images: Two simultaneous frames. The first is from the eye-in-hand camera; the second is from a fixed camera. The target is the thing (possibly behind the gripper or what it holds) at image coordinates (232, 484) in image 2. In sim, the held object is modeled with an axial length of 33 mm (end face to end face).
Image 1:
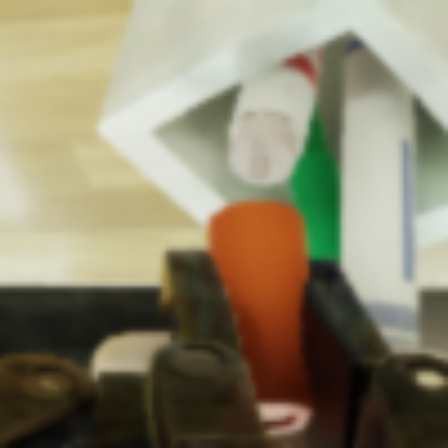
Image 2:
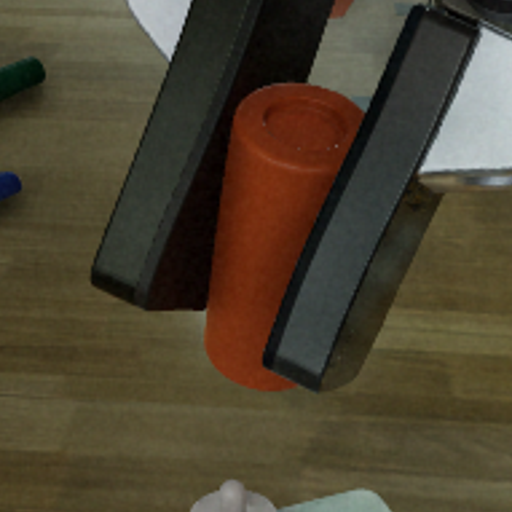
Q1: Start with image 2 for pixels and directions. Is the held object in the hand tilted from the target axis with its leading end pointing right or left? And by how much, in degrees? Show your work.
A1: Leading end at (265, 345)
30 mm back along its center line: (301, 146)
If it were straight, that would be at (264, 114)
The difference has a component of 34.7 px right
At about 9.44 px/mm, that's 34.7 / 9.44 = 3.7 mm
Its tail end leans asin(3.7 / 30) = 7° that way, so its leading end points left
=> 7° left
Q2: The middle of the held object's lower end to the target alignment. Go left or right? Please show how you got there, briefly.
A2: Leading end at (265, 345), target at (232, 484)
Gap along the axis ≈ 16.8 mm
Pushed straight on, it lands at (265, 444)
Its miss has a component of 33.6 px right
Scale that way ≈ 7.28 px/mm
Offset = 33.6 / 7.28 = 4.6 mm
=> left
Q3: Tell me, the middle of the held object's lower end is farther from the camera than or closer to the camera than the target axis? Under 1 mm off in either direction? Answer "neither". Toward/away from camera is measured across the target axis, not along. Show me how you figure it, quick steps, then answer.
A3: Image 2: leading end at (265, 345), target at (232, 484)
Image 1: leading end at (255, 223), target at (256, 181)
Let g be the gap along the axis, d the offset away from image 2's camera, and s the offset to the right in image 2
s ≈ 4.6 mm
In image 2 it looks 17.8 mm out along the axis: 0.73 g + 0.68 d - 0.02 s = 17.8
In image 1 it looks 6.9 mm out along the axis: 0.77 g - 0.59 d - 0.26 s = 6.9
Solving: g = 16.8 mm, d = 8.2 mm
=> farther
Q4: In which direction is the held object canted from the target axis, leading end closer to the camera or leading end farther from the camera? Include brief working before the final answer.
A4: If it were straight, the held object would be seen about 55° from end-on
It's seen about 44° from end-on
Its tail end leans 55 - 44 = 11° closer to the camera, so its leading end points farther from the camera
=> farther
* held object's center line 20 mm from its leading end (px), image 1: (262, 337)
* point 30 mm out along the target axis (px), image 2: (226, 290)
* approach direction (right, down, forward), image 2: [0.00, 0.72, 0.69]
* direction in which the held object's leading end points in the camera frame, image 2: [-0.13, 0.56, 0.82]
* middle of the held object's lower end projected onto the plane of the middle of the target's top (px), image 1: (267, 148)
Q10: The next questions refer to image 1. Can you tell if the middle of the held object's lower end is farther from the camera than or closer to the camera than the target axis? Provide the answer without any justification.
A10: closer
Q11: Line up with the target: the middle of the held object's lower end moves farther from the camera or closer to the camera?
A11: farther
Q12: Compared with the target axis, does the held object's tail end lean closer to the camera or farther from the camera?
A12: farther
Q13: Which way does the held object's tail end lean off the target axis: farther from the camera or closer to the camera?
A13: farther
